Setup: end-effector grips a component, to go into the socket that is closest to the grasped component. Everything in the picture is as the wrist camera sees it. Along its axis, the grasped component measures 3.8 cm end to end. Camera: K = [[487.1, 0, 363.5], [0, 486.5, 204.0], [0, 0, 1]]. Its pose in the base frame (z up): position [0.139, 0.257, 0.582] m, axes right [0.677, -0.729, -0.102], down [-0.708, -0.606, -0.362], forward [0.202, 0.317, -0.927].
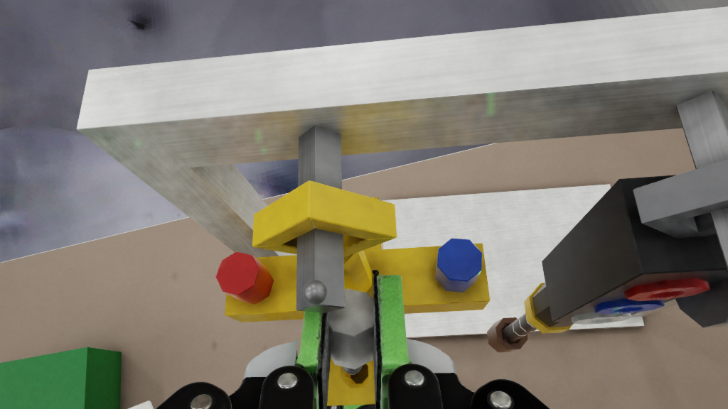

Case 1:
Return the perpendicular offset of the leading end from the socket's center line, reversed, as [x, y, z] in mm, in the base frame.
[-0.1, 0.5, 0.0]
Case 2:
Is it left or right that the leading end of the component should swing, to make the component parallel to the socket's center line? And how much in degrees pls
right, 6°
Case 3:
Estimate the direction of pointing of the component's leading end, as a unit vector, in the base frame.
[-0.36, -0.20, -0.91]
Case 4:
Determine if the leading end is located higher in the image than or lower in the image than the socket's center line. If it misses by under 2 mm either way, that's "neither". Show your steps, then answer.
Leading end at (352, 370), socket at (356, 371)
Gap along the axis ≈ 15.5 mm
Pushed straight in, it lands at (357, 371)
Its miss has a component of 0.7 px toward the bottom of the picture
Scale that way ≈ 2.74 px/mm
Offset = 0.7 / 2.74 = 0.3 mm
Answer: neither
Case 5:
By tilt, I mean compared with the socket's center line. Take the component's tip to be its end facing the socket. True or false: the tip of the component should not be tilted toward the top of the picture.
False
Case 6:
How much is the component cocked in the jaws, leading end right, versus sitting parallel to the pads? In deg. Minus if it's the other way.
1
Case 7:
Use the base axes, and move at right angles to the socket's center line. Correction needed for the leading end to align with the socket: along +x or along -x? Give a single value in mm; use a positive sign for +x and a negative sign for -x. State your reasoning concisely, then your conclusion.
Move right ≈ -0.5 mm, along [0.68, -0.73, 0.00]
Move toward the bottom of the picture ≈ -0.3 mm, along [-0.73, -0.68, 0.00]
x: -0.5 × 0.68 + -0.3 × -0.73 = -0.1 mm
Answer: -0.1
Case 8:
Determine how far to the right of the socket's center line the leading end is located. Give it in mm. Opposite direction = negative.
0.5
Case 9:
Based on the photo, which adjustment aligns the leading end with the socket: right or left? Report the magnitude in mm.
left, 0.5 mm
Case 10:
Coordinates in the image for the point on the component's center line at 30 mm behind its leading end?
(351, 325)
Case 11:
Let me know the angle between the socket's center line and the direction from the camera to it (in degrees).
7°
